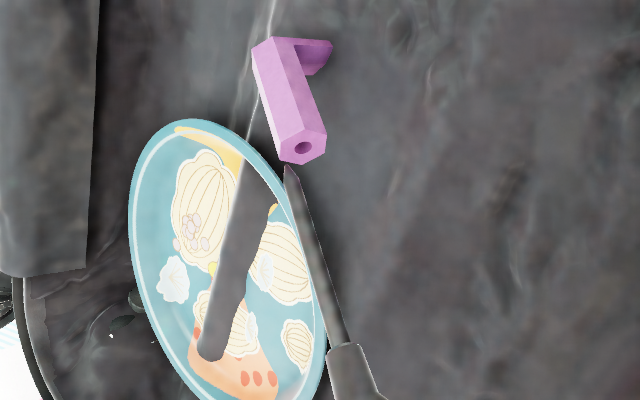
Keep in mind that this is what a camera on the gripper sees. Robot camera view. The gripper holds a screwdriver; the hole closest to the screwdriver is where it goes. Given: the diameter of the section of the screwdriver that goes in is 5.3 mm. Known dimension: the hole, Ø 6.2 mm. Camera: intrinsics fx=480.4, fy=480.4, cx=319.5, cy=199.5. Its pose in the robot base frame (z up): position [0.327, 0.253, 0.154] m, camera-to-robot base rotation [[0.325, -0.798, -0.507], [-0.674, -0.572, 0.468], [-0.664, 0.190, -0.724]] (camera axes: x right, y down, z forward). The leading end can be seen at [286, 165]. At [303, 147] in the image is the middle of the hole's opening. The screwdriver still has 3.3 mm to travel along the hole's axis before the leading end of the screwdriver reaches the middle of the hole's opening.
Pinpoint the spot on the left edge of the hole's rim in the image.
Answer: [294, 150]
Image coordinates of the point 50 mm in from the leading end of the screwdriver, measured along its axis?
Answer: [326, 295]
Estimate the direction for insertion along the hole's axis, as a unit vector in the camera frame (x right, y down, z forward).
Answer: [-0.27, -0.80, 0.54]
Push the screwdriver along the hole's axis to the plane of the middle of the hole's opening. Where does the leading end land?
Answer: [284, 158]
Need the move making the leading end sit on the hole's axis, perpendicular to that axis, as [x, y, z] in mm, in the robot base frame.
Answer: [5.7, -3.3, -3.7]
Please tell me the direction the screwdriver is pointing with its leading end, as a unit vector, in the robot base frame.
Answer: [0.22, 0.89, -0.41]
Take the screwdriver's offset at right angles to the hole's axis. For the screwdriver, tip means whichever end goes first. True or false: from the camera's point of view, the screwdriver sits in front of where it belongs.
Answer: False
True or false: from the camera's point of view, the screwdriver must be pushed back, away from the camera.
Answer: False
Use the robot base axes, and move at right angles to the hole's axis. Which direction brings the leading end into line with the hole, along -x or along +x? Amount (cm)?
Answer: +x, 0.57 cm
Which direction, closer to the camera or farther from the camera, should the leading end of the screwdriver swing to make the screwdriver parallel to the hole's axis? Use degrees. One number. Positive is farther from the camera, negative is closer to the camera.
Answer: -4
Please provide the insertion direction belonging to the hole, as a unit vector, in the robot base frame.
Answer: [0.28, 0.89, -0.36]
